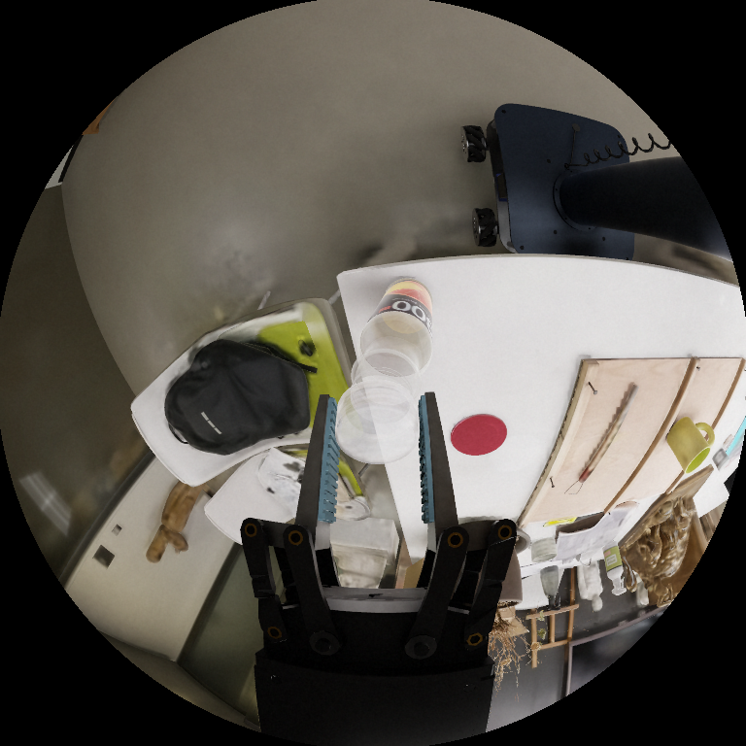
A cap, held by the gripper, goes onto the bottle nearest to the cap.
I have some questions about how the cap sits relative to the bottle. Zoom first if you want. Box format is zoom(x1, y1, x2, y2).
zoom(330, 340, 450, 460)
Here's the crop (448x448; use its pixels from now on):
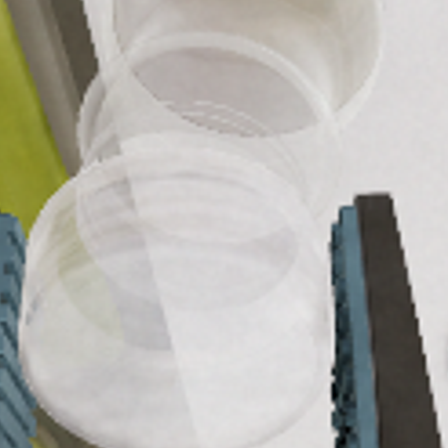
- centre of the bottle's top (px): [189, 214]
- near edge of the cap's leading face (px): [214, 144]
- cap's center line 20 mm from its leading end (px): [176, 368]
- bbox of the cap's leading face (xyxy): [27, 141, 328, 370]
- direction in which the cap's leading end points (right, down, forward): [0.02, -0.52, 0.85]
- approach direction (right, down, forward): [0.21, -0.53, 0.82]
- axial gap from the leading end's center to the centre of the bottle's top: 0.58 cm
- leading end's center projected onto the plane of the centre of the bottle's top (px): [185, 241]
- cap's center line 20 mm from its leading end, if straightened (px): [146, 368]
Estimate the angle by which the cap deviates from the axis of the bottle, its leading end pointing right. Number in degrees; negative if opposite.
-10
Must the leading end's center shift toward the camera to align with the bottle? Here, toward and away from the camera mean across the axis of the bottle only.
yes
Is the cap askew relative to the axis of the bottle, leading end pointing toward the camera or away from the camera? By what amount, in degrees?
away, 4°
